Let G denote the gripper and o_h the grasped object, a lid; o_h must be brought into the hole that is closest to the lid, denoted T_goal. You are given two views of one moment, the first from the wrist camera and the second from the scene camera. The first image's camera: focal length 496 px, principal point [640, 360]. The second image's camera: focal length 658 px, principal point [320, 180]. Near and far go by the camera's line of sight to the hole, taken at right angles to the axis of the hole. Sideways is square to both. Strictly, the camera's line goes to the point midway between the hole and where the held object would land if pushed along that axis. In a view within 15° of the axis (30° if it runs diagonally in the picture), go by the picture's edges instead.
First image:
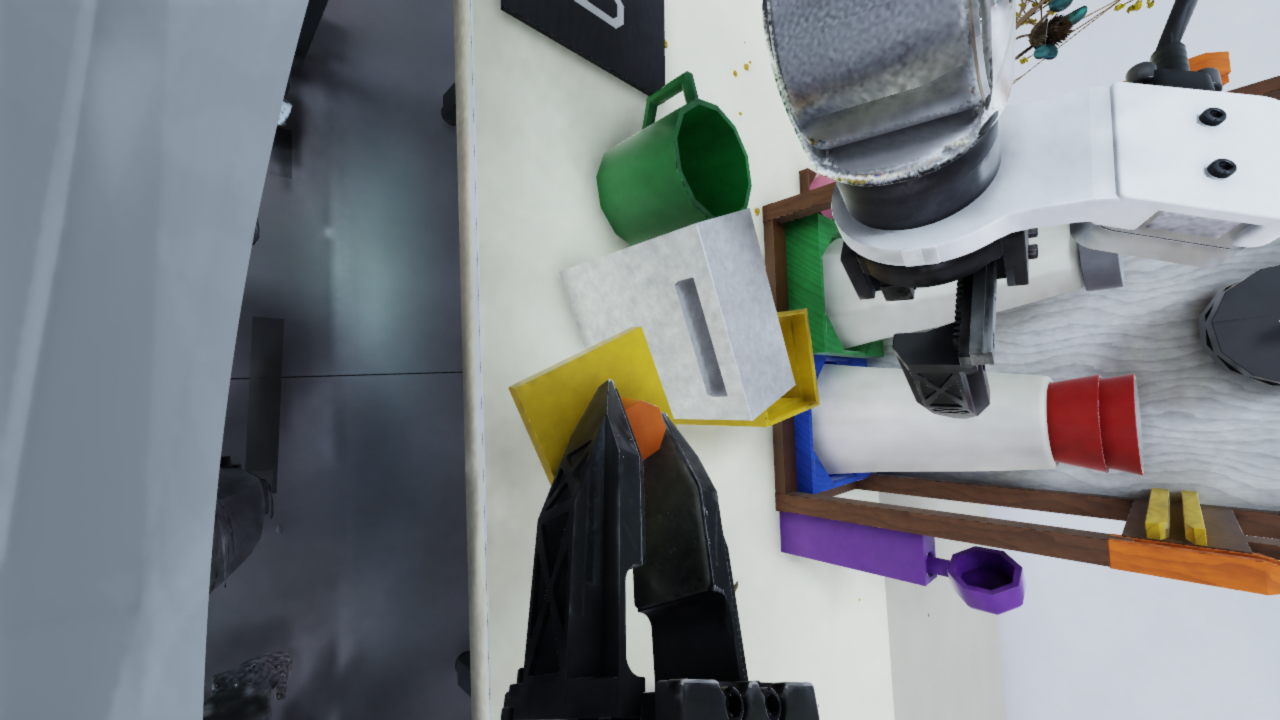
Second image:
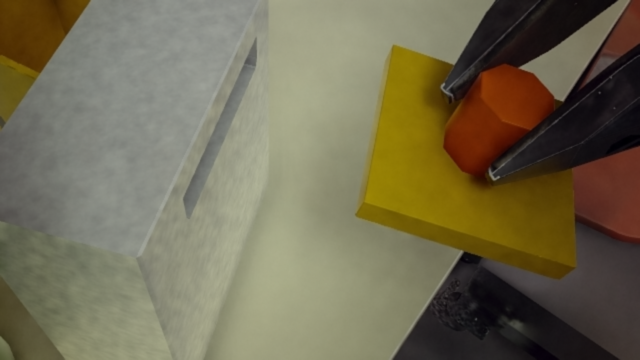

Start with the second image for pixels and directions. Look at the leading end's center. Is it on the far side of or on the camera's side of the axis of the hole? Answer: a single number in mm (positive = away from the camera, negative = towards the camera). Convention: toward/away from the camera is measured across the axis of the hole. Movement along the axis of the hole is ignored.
2.2
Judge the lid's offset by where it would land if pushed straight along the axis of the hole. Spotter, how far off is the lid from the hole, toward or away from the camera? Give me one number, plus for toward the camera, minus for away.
-2.2 mm
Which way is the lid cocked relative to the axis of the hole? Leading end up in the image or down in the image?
Up
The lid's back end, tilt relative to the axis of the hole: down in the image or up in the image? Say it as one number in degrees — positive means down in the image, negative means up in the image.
4
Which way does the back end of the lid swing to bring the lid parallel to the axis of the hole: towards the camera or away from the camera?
Towards
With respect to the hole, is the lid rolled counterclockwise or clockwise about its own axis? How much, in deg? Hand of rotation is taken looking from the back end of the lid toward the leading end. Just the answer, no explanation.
1° clockwise
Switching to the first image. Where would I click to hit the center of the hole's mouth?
[700, 339]
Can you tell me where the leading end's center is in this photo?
[657, 389]
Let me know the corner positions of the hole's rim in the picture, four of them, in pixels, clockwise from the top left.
[673, 282], [693, 277], [727, 396], [708, 396]
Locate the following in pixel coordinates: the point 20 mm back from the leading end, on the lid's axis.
[610, 416]
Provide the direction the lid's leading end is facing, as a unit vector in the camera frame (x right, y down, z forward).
[0.76, -0.41, 0.50]
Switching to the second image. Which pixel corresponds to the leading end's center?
[374, 126]
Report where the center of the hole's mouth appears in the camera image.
[224, 123]
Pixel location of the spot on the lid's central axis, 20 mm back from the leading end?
[458, 153]
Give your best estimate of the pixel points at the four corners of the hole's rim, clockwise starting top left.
[256, 35], [257, 64], [187, 223], [182, 198]
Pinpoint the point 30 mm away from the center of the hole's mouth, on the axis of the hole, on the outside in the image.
[355, 156]
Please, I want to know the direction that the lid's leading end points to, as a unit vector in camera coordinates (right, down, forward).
[-0.95, -0.30, -0.10]
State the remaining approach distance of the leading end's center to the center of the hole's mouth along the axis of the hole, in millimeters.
32.4 mm
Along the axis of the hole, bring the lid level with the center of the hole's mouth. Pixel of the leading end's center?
[234, 92]
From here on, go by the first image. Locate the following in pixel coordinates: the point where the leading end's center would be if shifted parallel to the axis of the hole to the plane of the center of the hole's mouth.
[711, 356]
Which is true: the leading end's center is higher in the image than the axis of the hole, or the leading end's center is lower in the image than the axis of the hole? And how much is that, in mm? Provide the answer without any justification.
7.7 mm lower
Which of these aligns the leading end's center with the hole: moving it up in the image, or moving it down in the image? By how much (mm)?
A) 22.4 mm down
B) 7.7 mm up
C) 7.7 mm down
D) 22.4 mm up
B
